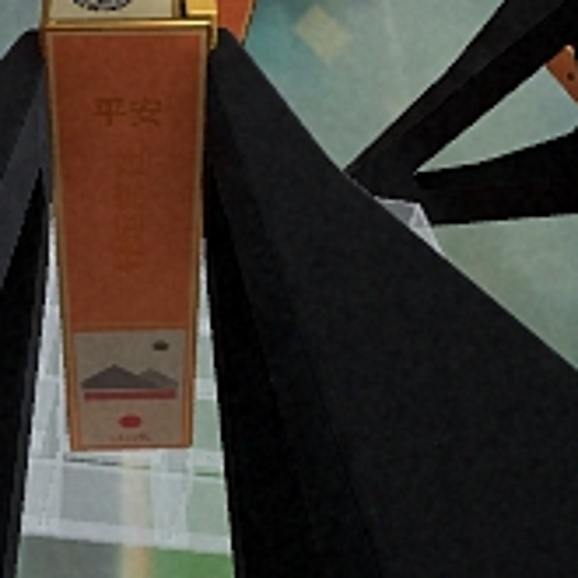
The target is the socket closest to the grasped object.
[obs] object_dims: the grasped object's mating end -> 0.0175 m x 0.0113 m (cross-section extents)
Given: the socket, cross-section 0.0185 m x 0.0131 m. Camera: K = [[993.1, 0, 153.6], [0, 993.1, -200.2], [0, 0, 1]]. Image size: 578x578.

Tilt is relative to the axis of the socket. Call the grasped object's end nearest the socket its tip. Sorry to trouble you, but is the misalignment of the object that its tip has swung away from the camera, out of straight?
Yes

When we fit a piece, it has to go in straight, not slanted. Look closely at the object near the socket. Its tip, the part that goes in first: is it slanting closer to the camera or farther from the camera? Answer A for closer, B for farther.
B

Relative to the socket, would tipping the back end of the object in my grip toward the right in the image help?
Yes

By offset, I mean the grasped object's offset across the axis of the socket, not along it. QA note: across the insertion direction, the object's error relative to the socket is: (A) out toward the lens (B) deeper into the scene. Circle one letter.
A

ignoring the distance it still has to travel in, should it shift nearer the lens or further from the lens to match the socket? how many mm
further from the lens, 2 mm
